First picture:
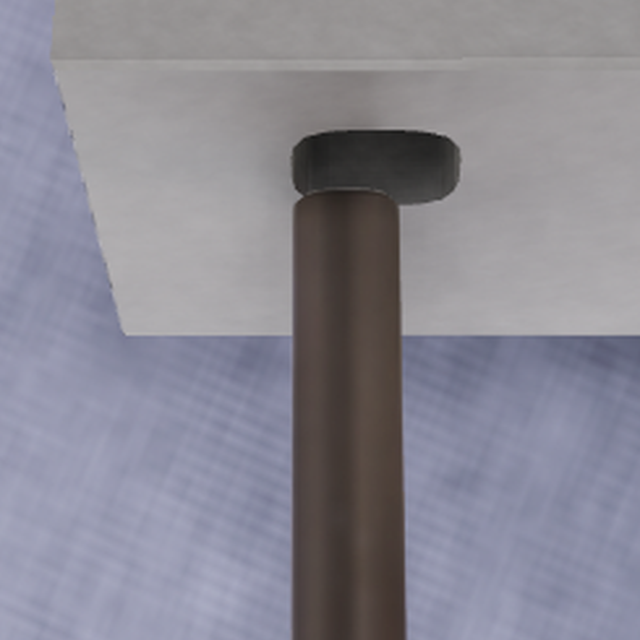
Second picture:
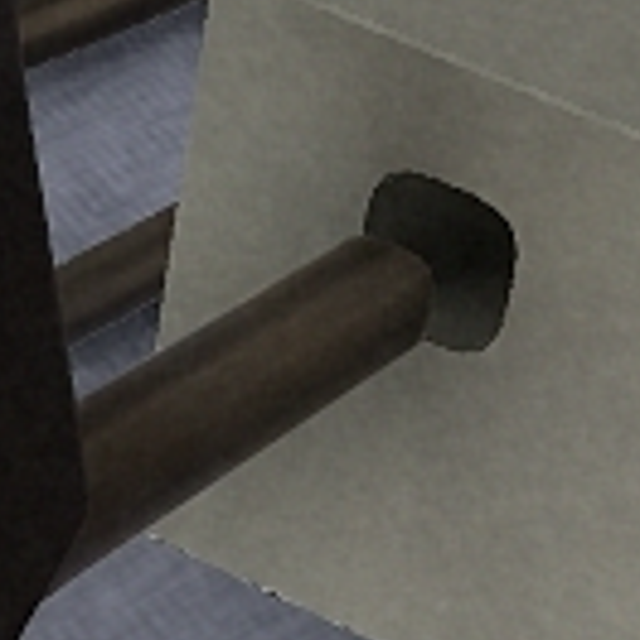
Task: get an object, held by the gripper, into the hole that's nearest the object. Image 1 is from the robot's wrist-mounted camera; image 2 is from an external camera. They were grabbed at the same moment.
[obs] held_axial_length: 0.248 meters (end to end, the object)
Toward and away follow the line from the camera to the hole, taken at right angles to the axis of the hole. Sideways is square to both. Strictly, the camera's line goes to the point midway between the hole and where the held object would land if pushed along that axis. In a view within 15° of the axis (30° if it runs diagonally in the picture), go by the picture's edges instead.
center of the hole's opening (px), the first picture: [375, 169]
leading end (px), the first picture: [345, 203]
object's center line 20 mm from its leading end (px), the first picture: [347, 543]
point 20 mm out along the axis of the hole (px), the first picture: [378, 501]
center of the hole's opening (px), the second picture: [435, 262]
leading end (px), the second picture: [391, 286]
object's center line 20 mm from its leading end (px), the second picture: [179, 422]
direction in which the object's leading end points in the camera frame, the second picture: [0.37, -0.41, 0.83]
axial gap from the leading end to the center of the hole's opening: 1.3 mm
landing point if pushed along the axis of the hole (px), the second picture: [403, 280]
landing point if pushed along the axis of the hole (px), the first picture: [345, 183]

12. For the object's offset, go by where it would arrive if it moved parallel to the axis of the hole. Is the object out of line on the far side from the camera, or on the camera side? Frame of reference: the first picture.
On the far side from the camera, 1.9 mm.

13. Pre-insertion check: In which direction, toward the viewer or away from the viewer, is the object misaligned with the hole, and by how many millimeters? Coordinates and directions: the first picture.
Away from the viewer, 1.9 mm

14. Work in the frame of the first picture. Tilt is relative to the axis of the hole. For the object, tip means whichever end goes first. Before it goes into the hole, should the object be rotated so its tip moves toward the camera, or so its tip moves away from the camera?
It should be rotated so its tip moves away from the camera.
